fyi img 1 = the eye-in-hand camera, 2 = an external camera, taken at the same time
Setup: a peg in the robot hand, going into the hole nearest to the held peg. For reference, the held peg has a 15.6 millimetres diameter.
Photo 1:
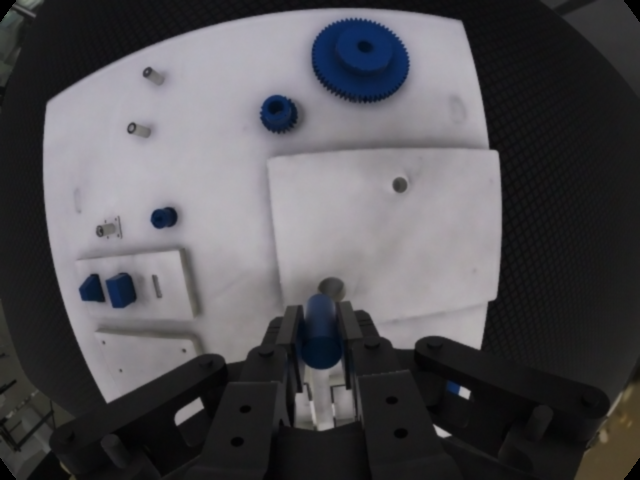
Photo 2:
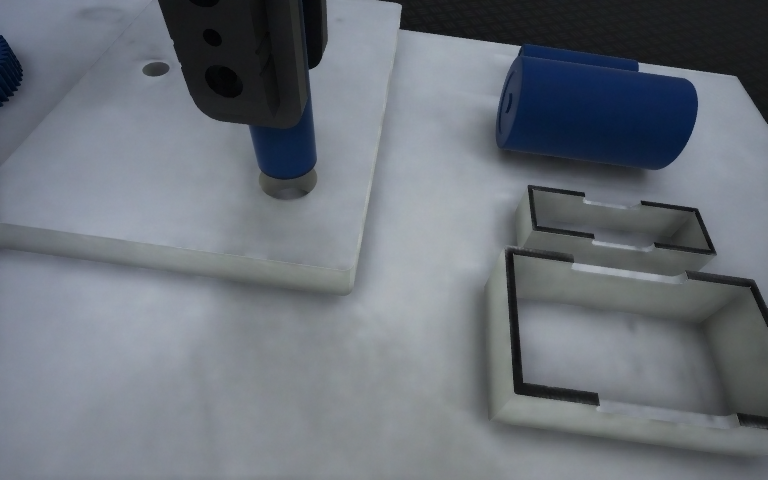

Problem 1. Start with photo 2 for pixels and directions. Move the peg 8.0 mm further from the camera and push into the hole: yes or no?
No. Tilt the peg's rear end 2 degrees to the right, pivoting on its leading end. Then make that move, and push it straight in.
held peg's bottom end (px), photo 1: (320, 306)
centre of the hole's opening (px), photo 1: (331, 291)
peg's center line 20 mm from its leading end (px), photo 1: (320, 322)
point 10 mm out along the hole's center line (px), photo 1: (332, 297)
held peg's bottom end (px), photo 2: (287, 160)
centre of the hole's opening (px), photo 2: (288, 178)
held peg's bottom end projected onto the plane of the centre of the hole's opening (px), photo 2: (292, 197)
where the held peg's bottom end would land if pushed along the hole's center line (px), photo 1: (319, 296)
